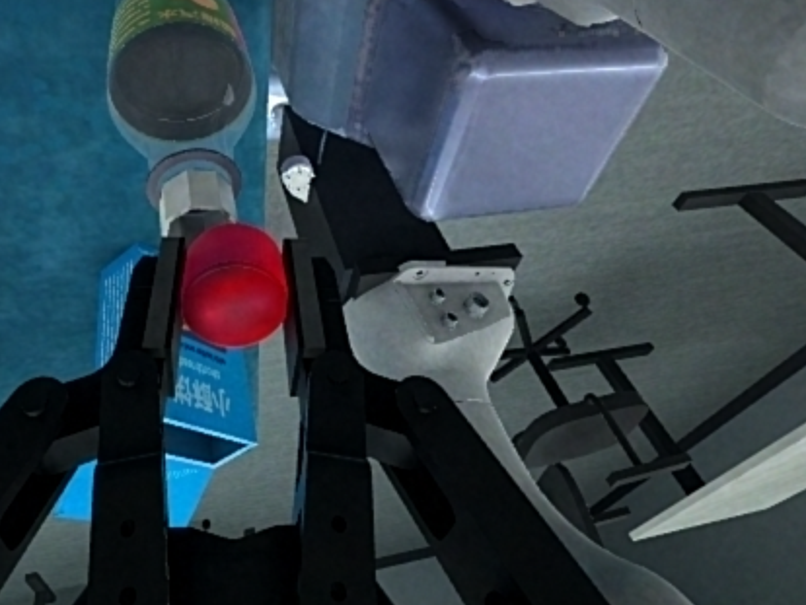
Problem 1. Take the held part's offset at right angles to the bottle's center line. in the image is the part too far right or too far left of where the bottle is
too far right
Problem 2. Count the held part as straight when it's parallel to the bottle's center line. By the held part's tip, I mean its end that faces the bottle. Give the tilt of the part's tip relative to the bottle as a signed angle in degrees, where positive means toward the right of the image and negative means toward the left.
+5.6°
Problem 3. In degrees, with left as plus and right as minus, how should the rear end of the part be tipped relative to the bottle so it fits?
-5.6°
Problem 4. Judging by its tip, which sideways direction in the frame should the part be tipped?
Left
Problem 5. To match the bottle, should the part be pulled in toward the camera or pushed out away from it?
Pulled in
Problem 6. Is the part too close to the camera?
No.
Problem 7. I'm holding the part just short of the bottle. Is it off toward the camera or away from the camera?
It's off away from the camera.
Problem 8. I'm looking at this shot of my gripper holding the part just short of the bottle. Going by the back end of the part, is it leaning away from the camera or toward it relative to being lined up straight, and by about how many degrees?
Toward the camera, 18.7°
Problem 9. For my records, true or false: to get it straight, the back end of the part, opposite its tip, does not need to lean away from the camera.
False
